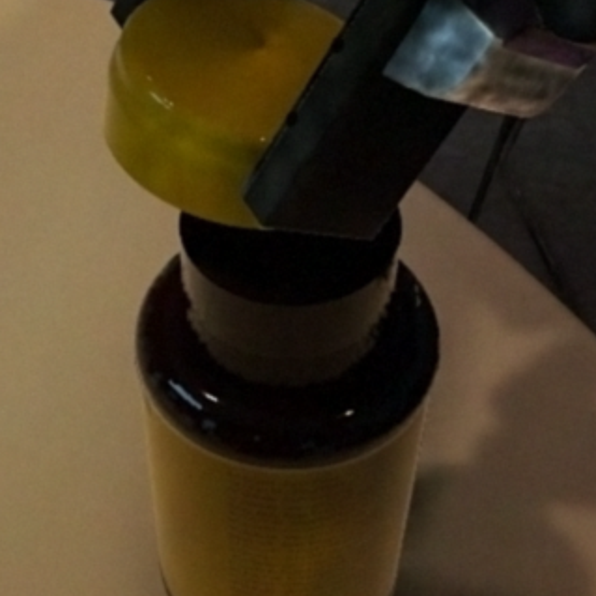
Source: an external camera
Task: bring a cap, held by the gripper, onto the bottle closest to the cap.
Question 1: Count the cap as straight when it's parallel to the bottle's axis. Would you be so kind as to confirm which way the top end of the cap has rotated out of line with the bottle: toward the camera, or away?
Away
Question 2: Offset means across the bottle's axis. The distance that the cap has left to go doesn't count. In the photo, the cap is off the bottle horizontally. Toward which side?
The left side
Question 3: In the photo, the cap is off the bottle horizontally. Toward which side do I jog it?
The right side
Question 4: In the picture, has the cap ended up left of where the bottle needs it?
Yes
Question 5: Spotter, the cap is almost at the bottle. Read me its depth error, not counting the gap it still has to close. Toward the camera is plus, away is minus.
-9.8 mm
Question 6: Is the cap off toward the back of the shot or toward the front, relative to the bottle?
Toward the back
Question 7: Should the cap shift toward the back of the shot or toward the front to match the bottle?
Toward the front
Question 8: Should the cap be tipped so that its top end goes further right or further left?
left
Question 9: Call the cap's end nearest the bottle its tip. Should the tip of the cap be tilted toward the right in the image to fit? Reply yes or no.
yes
